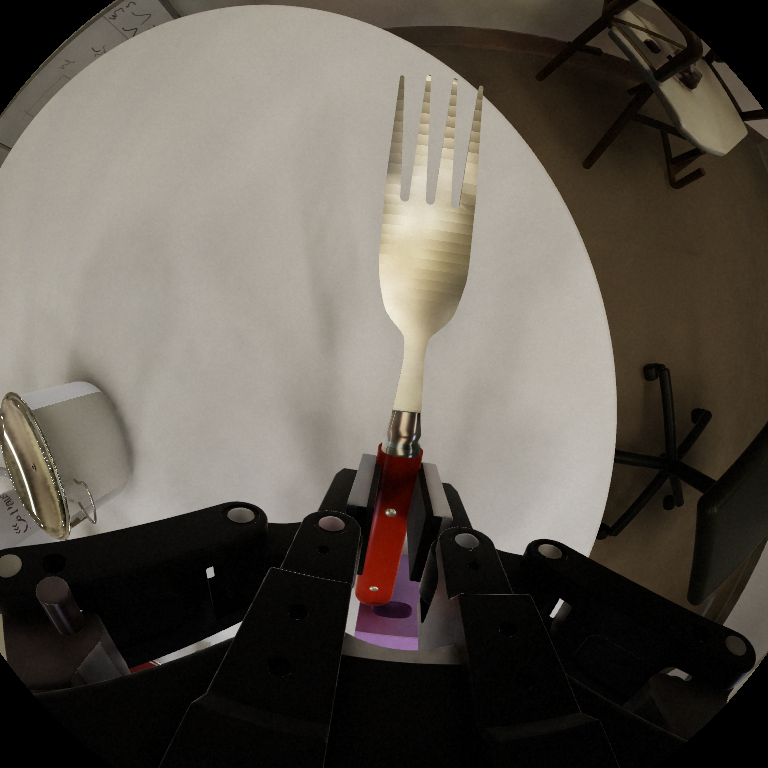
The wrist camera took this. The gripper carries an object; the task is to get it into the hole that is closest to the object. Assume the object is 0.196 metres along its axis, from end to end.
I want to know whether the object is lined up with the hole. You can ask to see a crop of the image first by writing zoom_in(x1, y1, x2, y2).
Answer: zoom_in(250, 510, 420, 680)
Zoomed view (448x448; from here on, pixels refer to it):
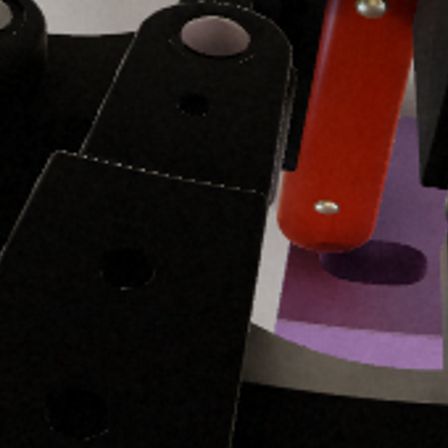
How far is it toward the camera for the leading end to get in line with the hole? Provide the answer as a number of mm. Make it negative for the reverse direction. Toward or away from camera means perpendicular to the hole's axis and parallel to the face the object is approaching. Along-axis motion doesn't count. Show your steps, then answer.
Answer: Leading end at (321, 242), hole at (374, 261)
Gap along the axis ≈ 0.5 mm
Pushed straight in, it lands at (321, 244)
Its miss has a component of 8.2 px away from the camera
Scale that way ≈ 3.87 px/mm
Offset = 8.2 / 3.87 = 2.1 mm
Answer: 2.1
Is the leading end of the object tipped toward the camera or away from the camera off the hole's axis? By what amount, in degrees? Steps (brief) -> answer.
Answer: If it were straight, the object would be seen about 41° from end-on
It's seen about 31° from end-on
Its back end leans 41 - 31 = 10° toward the camera, so its leading end points away from the camera
Answer: Away, 10 deg
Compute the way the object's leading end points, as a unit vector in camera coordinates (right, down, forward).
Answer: [-0.10, 0.93, 0.35]
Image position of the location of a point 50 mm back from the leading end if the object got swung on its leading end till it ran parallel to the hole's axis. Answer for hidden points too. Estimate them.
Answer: (356, 31)
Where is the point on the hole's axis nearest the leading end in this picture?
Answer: (374, 260)
